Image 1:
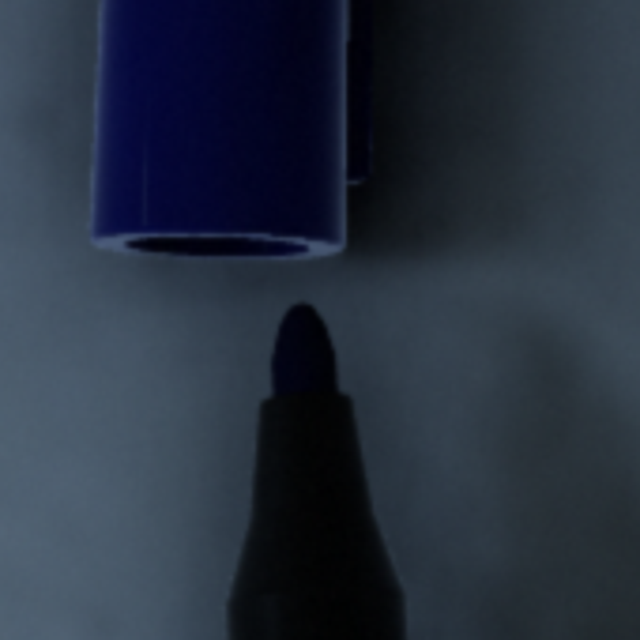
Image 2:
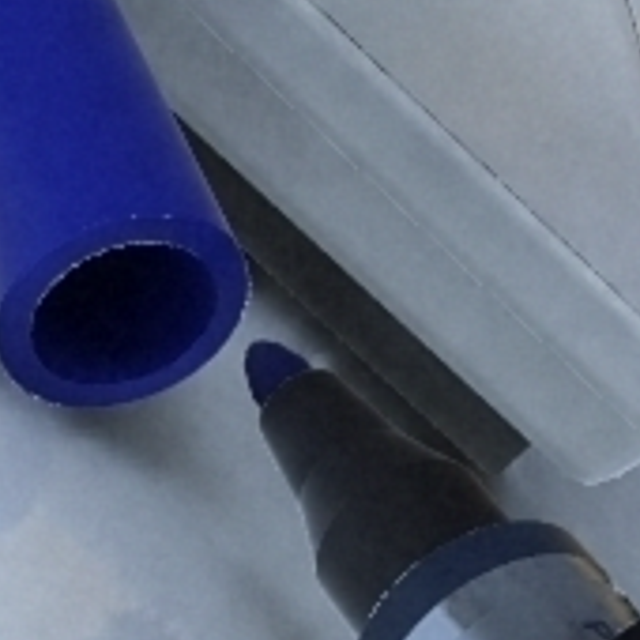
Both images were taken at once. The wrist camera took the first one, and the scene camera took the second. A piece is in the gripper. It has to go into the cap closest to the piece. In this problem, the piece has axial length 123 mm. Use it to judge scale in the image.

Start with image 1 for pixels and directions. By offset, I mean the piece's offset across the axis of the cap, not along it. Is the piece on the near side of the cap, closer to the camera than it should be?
Yes

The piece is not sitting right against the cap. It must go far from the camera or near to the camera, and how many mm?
Far from the camera, by 6 mm.

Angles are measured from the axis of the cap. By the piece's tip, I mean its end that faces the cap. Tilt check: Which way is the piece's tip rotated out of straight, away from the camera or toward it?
The tip is rotated 10° away from the camera.

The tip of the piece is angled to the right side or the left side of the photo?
It is angled to the left side.

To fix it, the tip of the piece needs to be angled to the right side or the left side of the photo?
It needs to be angled to the right side.

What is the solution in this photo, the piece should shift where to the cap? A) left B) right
A
